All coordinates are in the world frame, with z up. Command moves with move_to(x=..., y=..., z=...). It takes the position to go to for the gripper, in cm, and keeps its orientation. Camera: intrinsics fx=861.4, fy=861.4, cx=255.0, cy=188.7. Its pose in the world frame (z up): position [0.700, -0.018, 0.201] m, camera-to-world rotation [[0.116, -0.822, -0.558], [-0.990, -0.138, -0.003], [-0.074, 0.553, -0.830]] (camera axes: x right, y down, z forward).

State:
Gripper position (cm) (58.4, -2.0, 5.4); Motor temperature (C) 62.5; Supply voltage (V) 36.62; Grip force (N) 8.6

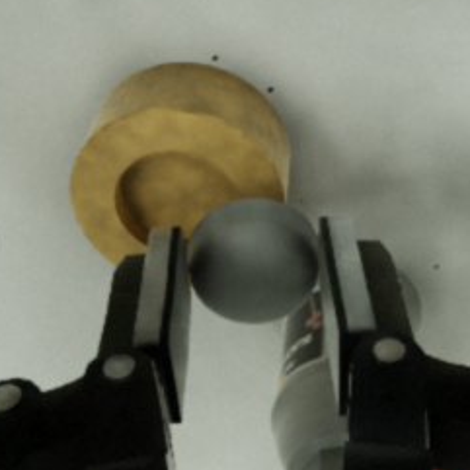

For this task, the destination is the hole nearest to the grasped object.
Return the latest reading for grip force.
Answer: 8.6 N
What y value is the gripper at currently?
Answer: -2.0 cm
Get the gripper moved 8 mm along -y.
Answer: move_to(x=58.4, y=-2.8, z=5.4)
